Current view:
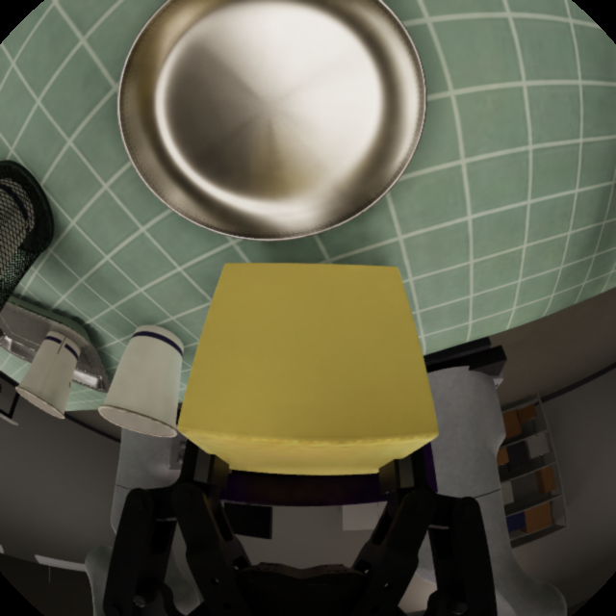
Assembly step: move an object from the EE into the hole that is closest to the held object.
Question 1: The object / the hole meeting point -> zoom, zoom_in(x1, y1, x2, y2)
zoom_in(210, 260, 510, 560)
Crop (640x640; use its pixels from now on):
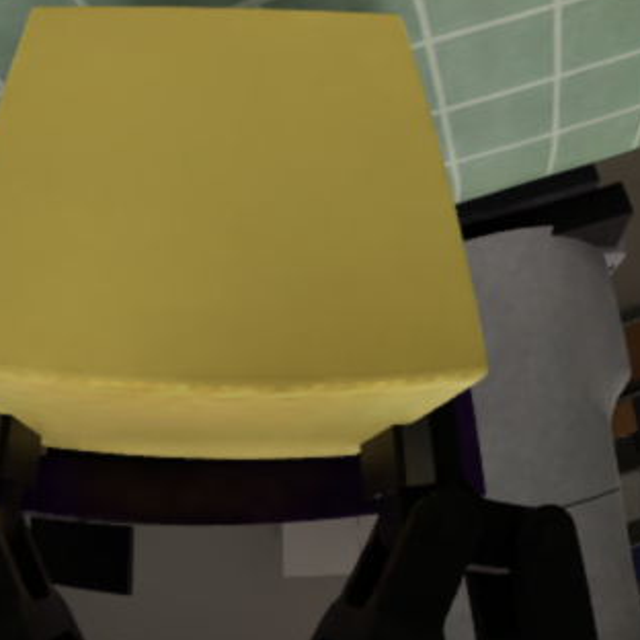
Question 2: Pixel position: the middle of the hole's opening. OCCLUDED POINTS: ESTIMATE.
(188, 332)
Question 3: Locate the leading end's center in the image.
(203, 322)
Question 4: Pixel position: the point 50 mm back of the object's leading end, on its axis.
(210, 221)
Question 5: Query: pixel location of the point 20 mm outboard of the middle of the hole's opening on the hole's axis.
(193, 305)
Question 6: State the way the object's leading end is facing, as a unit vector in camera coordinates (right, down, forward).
[-0.03, 0.66, 0.75]
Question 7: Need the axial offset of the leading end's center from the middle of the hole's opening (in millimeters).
9.6 mm
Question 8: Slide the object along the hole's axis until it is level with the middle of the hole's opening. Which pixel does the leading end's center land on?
(200, 334)
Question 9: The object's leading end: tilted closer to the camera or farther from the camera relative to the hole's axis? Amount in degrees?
0°
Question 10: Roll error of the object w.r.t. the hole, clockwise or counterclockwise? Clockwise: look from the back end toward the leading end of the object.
Clockwise
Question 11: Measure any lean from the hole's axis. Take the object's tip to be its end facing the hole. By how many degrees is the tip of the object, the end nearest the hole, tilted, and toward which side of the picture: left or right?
4° to the right
